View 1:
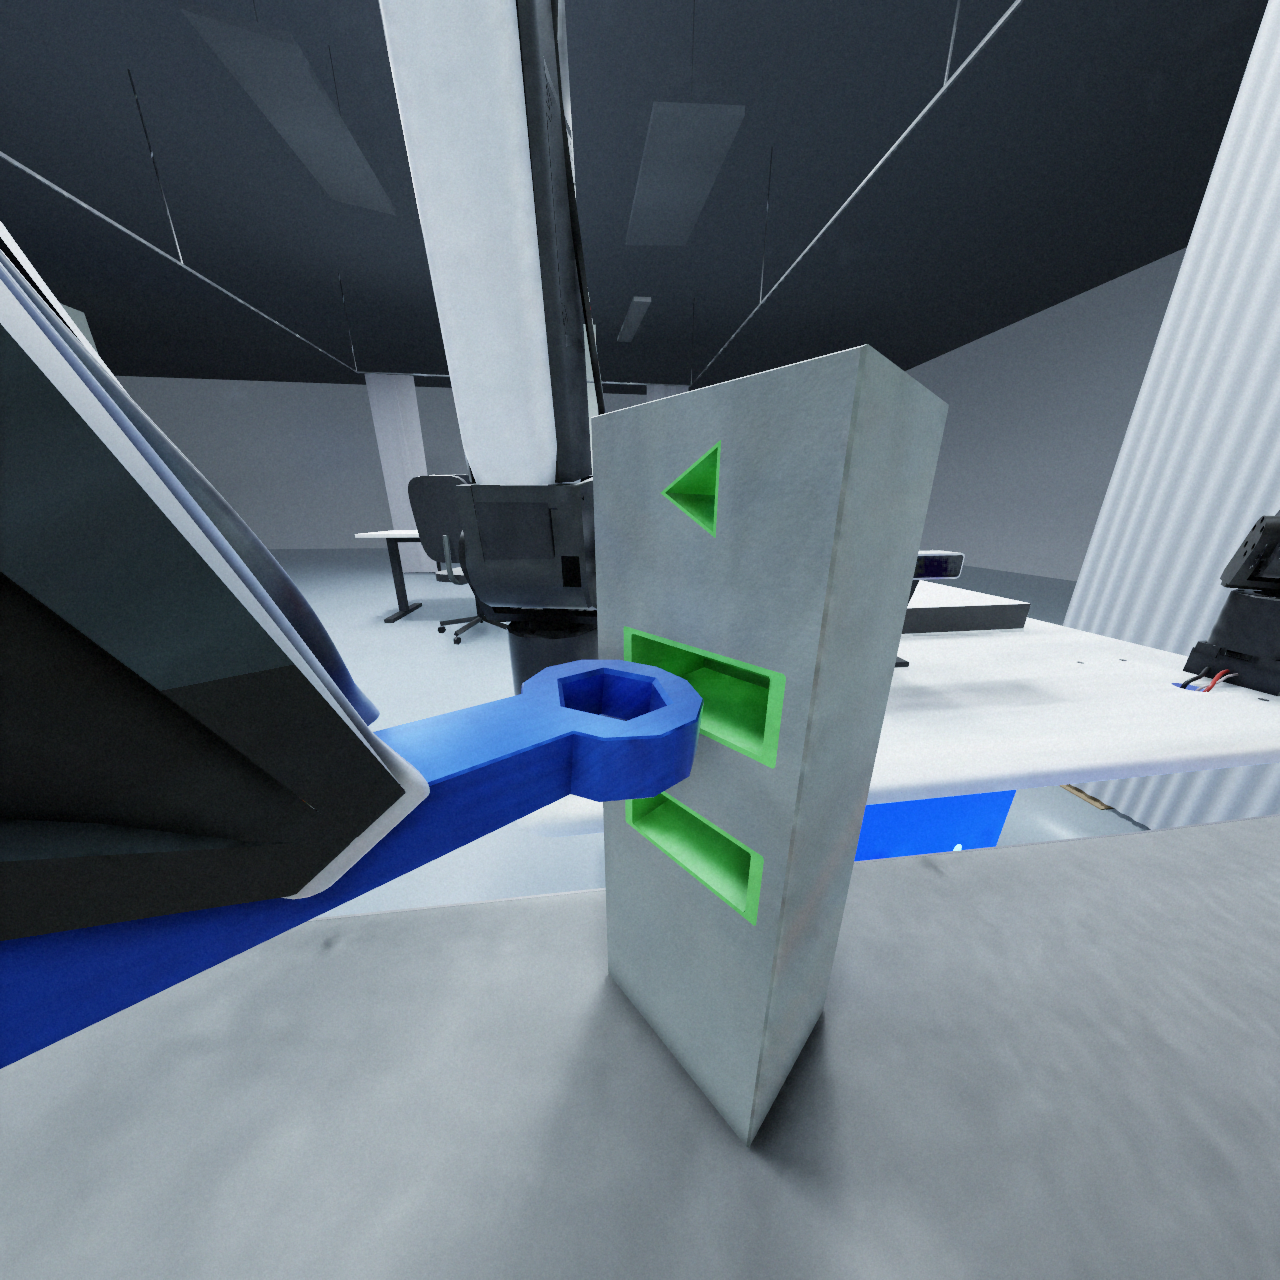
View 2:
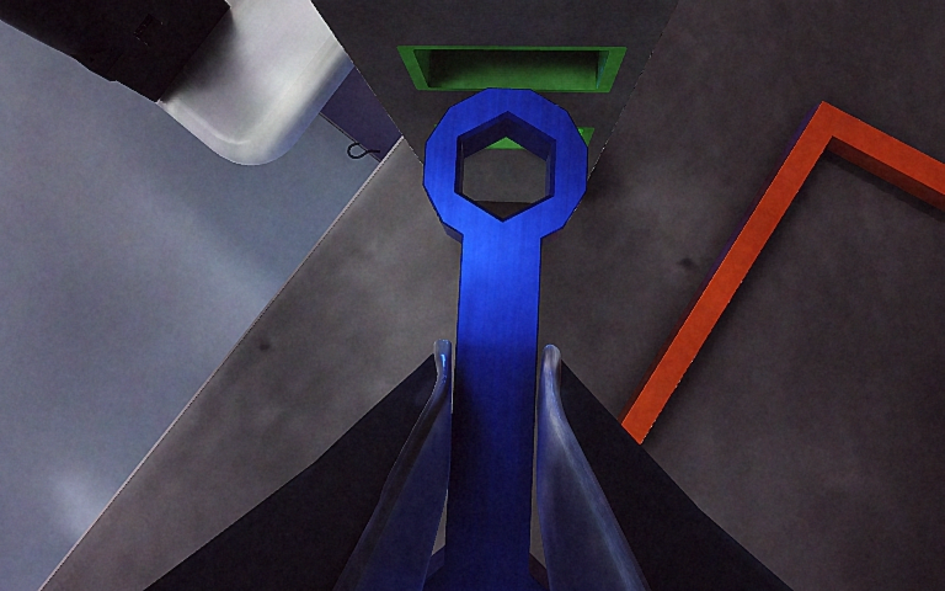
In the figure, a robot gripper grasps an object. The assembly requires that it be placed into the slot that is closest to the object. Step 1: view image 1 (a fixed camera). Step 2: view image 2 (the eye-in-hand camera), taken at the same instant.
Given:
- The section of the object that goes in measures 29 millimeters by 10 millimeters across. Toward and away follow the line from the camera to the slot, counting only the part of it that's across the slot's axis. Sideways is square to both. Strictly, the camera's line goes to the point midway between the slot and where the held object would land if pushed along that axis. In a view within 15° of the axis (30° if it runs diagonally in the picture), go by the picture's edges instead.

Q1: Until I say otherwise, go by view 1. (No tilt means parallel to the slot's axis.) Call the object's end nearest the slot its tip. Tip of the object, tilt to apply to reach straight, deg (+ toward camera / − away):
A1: 2.8°
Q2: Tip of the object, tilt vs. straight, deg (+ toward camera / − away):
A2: -2.8°
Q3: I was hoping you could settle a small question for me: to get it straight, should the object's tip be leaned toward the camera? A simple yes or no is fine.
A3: Yes
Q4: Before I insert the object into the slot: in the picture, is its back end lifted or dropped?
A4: Lifted
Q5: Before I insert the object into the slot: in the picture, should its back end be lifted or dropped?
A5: Dropped
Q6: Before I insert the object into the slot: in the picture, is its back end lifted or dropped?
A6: Lifted
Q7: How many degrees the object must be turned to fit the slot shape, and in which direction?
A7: 3.1° counterclockwise
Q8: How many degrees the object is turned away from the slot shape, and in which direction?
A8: 3.1° clockwise
